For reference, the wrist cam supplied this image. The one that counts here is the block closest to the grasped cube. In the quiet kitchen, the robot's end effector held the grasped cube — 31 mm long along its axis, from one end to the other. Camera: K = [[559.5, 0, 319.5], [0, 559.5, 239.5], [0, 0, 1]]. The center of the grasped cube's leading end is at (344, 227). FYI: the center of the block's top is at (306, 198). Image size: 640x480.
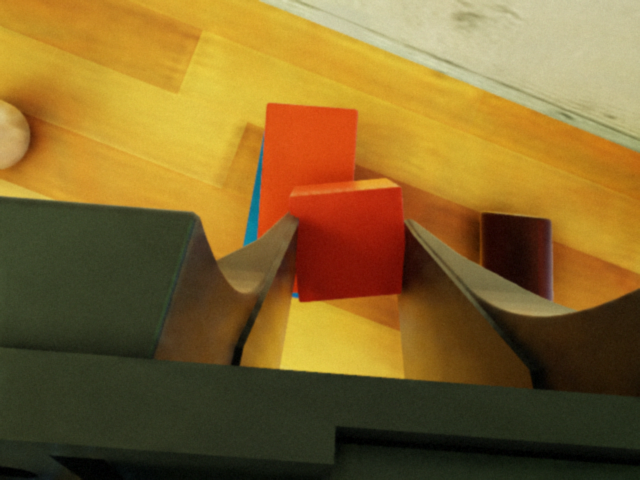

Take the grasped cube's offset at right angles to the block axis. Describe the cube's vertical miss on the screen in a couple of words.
Too far down

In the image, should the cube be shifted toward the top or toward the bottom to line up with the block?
Toward the top
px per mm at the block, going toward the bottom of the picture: 3.1

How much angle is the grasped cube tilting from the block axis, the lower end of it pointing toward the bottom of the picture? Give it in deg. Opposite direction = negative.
-10

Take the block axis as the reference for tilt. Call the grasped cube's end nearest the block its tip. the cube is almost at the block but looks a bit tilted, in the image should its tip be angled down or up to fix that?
its tip should be angled down.

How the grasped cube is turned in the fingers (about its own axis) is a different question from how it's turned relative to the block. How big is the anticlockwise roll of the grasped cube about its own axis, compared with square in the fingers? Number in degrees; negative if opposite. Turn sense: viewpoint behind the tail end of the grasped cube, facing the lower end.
+10

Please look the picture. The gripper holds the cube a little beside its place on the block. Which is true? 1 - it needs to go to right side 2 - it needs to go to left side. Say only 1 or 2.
2
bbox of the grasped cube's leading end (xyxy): [293, 177, 393, 274]
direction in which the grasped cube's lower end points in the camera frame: [0.00, -0.17, 0.99]
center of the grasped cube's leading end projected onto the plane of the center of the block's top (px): (343, 227)

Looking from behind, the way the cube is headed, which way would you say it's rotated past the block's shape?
Counterclockwise.

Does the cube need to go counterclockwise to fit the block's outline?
No
